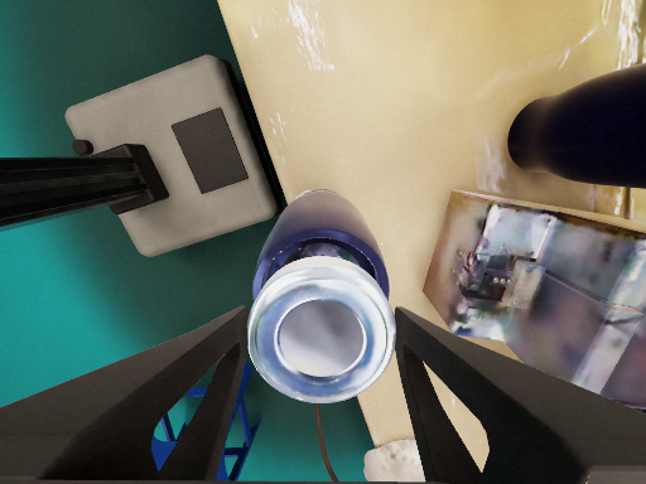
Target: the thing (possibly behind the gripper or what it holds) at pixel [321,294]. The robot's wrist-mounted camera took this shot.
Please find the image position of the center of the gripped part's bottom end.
(321, 321)
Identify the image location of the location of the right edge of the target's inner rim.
(380, 294)
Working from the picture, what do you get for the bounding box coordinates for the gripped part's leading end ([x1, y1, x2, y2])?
[253, 256, 389, 381]
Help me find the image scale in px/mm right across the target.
1.9
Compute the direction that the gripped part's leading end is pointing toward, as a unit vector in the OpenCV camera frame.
[0.00, -0.20, 0.98]
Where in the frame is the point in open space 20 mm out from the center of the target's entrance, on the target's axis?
(321, 315)
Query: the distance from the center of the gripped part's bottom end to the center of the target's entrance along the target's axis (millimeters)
24.0
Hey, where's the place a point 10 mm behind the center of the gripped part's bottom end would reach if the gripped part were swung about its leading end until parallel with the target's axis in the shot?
(321, 335)
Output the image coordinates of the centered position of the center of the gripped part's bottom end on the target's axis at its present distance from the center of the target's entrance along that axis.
(321, 320)
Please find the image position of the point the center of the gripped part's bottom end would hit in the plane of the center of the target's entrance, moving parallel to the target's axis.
(321, 295)
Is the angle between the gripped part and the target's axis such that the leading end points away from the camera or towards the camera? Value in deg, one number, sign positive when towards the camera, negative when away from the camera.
-6
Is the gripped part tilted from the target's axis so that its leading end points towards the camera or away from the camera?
Away
